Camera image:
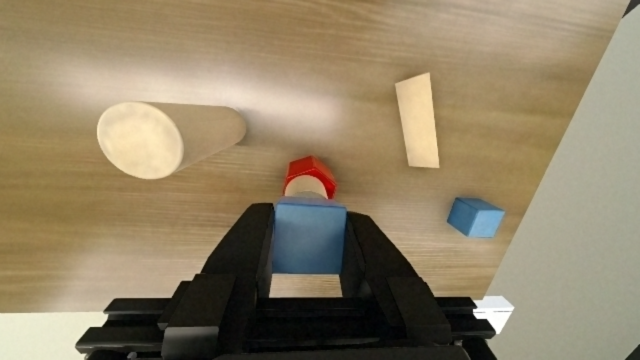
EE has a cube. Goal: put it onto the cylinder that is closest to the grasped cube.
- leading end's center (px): (306,223)
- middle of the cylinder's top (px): (307,213)
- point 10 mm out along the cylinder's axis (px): (307,222)
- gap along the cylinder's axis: 9.6 mm
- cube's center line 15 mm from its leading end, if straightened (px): (307,240)
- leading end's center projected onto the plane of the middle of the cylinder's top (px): (305,214)
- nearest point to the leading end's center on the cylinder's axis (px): (307,222)

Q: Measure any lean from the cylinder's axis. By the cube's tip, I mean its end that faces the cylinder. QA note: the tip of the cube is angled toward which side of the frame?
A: Left

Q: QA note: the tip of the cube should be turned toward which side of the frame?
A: Right

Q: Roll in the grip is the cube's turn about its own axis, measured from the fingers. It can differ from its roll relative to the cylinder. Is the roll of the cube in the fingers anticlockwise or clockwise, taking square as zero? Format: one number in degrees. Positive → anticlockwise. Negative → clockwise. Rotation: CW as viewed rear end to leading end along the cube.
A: -1

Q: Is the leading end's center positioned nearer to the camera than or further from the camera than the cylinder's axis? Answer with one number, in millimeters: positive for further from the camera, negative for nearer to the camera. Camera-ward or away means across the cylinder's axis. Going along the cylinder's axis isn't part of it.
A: 0.2

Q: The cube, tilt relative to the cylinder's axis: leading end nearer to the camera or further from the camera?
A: further
